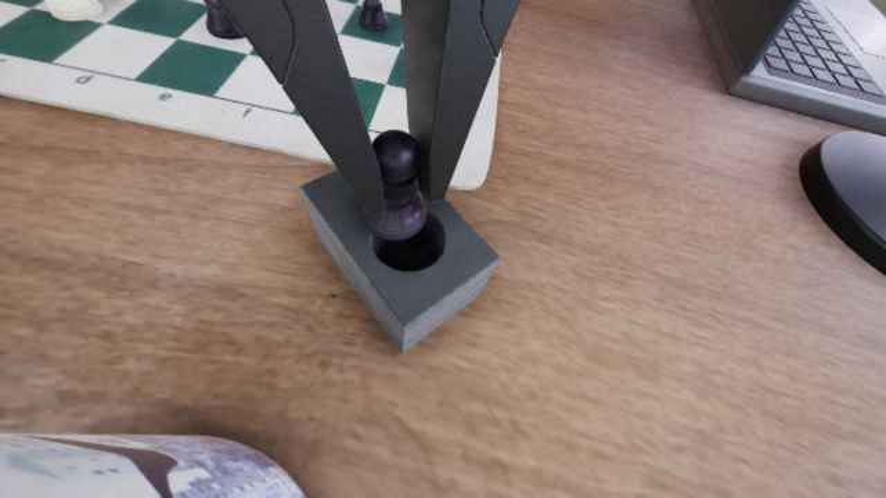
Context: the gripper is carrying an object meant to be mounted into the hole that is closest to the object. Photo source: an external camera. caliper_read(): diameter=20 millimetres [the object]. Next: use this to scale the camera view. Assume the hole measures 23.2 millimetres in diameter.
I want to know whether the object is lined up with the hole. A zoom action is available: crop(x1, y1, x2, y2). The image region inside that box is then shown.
crop(270, 100, 480, 310)
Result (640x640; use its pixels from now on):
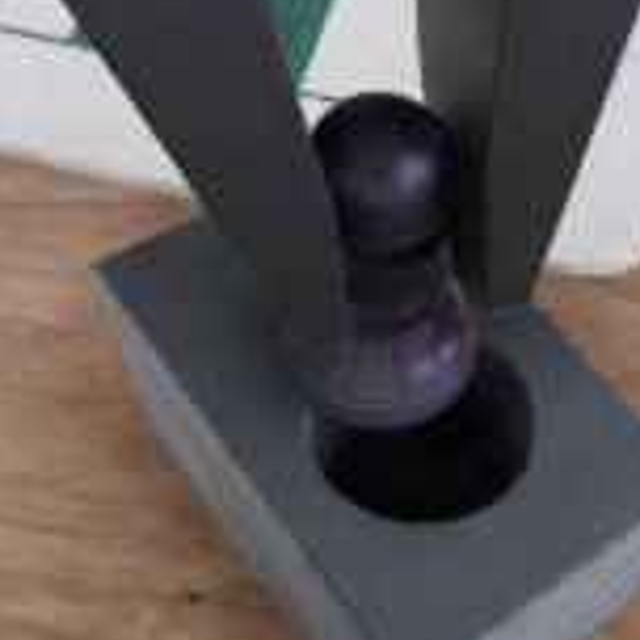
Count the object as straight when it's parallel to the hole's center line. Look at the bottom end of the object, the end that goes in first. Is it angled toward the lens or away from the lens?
away
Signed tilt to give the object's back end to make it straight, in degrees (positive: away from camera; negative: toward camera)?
+3.0°
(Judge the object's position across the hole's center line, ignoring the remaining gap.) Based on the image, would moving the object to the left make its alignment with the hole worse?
Yes
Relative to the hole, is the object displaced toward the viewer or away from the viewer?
Away from the viewer
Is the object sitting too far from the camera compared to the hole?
Yes
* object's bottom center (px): (379, 344)
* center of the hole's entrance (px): (422, 419)
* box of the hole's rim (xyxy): [304, 326, 536, 522]
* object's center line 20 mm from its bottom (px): (381, 217)
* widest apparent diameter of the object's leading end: 196 px
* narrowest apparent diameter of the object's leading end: 163 px
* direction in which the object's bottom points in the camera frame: [-0.14, 0.44, 0.89]
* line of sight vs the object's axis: 32.7°
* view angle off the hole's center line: 31.5°
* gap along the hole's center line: 0.8 mm
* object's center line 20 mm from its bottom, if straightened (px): (379, 207)
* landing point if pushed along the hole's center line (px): (379, 348)
